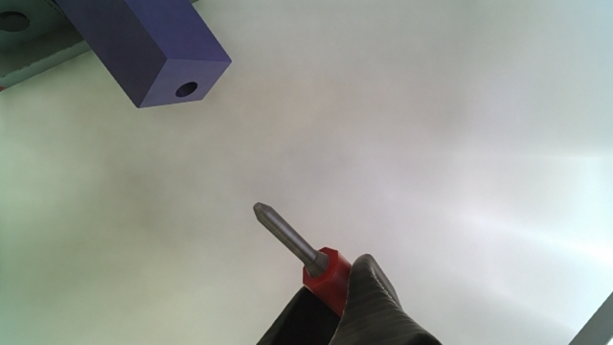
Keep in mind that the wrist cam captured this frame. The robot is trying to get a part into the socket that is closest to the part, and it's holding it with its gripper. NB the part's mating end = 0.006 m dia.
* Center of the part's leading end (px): [255, 204]
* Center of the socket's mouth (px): [186, 89]
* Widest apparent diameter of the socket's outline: 24 px
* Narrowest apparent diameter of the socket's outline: 11 px
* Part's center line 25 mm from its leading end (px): [304, 252]
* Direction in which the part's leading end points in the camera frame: [-0.61, -0.71, -0.37]
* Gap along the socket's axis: 40 mm
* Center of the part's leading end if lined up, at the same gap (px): [266, 197]
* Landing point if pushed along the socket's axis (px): [175, 98]
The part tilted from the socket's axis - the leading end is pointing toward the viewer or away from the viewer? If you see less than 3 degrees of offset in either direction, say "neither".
Toward
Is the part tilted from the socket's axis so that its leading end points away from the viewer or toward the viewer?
Toward
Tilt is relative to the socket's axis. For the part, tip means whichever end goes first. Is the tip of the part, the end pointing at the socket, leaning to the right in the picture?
No
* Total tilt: 18 degrees
